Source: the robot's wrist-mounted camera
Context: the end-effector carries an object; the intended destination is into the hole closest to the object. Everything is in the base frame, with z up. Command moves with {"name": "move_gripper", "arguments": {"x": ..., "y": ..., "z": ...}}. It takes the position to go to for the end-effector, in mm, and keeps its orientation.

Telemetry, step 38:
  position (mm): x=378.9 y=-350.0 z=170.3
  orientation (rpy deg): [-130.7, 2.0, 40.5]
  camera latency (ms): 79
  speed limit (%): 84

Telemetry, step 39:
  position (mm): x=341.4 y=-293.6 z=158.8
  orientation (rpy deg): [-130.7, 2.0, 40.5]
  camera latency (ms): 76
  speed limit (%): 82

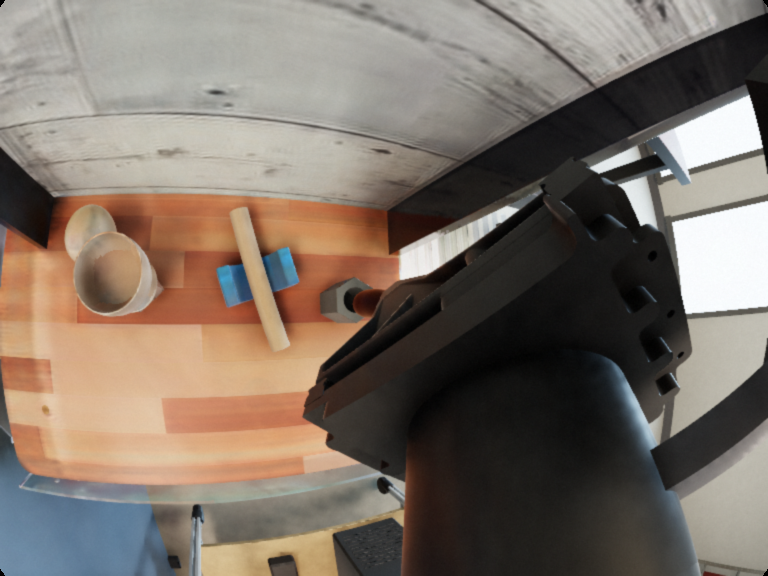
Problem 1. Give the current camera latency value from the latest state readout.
76 ms

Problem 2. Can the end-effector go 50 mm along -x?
{"name": "move_gripper", "arguments": {"x": 291.4, "y": -293.6, "z": 158.8}}
